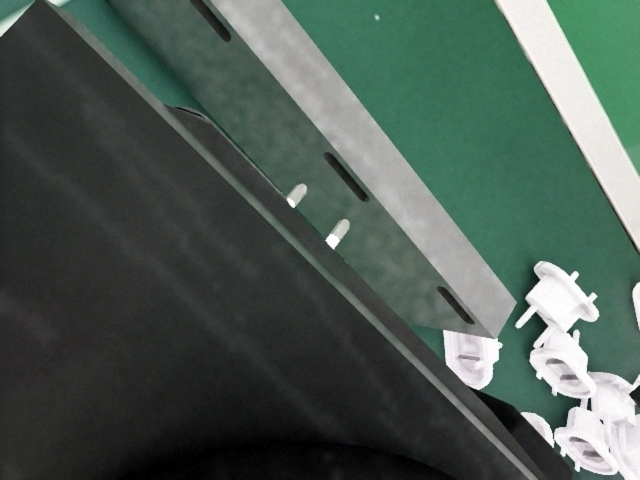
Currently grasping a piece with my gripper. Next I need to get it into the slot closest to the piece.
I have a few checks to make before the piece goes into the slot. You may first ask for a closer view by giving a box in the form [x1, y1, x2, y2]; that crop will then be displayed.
[290, 90, 450, 250]
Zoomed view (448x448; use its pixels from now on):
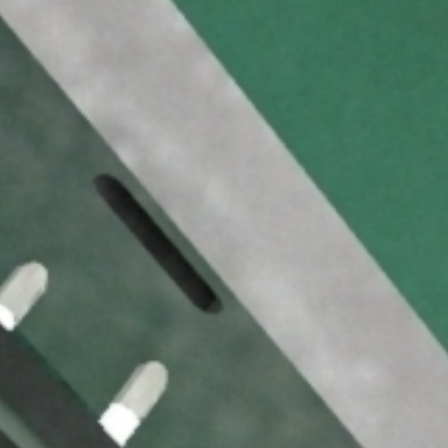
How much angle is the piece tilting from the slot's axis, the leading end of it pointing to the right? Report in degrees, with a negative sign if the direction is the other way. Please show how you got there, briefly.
Leading end at [99, 318]
10 mm back along its center line: [49, 382]
If it were straight, that would be at [46, 381]
The difference has a component of 3.2 px to the right
At about 9.08 px/mm, that's 3.2 / 9.08 = 0.4 mm
Its tail end leans asin(0.4 / 10) = 2° that way, so its leading end points to the left
So: -2
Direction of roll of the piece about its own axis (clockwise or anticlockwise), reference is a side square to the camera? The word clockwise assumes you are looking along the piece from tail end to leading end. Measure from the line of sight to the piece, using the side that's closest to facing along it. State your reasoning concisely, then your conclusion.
Across its leading end, its midline runs from [27, 259] to [170, 377]
Square to the camera, that would run from [26, 261] to [172, 375]
So it's rolled about 3° clockwise
So: clockwise
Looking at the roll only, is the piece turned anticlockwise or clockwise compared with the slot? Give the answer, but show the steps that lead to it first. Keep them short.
Across its leading end, its midline runs from [27, 259] to [170, 377]
Matched to the slot, that would run from [37, 252] to [158, 382]
So it's rolled about 16° anticlockwise
So: anticlockwise
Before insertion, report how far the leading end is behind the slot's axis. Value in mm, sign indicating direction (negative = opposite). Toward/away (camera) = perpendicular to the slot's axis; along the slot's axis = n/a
-6.9
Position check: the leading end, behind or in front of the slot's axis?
in front
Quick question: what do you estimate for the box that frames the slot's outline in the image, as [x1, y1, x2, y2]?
[92, 173, 223, 314]
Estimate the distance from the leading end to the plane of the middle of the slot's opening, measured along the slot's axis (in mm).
15.9 mm
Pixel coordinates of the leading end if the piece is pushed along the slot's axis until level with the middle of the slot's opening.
[178, 224]
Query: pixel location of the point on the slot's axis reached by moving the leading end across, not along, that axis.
[82, 336]
